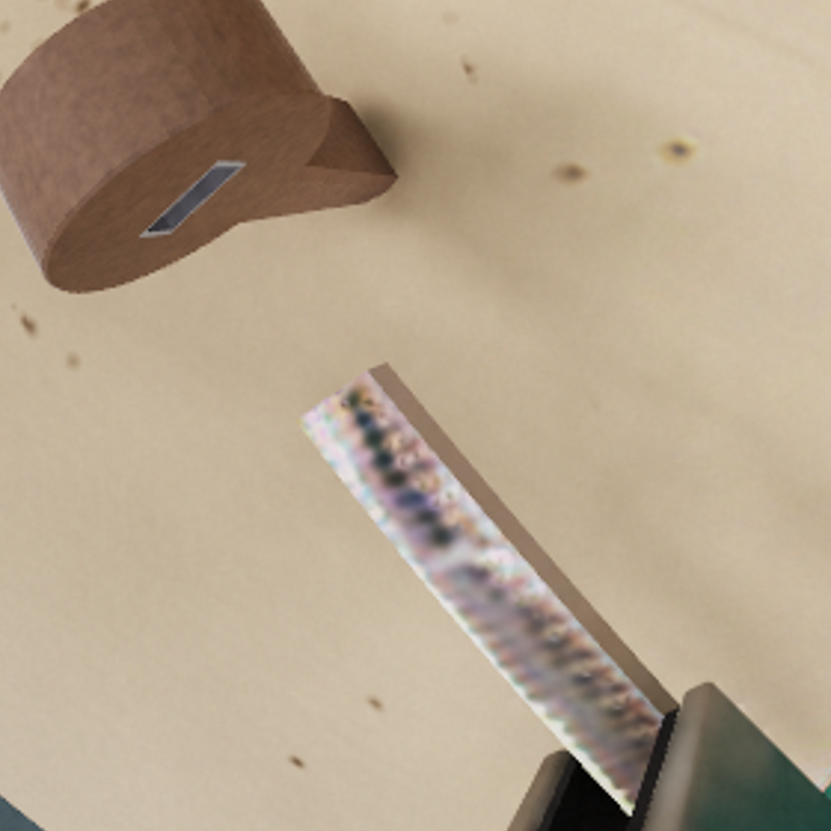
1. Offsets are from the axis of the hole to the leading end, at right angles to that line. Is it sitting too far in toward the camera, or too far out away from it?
Too far in toward the camera
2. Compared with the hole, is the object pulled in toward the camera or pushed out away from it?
Pulled in
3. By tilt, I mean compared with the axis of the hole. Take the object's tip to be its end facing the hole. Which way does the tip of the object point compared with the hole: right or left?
Left
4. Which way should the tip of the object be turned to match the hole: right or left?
Right
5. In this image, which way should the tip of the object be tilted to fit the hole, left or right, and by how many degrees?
Right, 4 degrees
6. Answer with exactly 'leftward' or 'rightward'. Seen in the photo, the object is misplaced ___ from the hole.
rightward
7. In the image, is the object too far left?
No
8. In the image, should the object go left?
Yes
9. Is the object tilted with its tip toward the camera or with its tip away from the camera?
It's tilted 4° with its tip away from the camera.
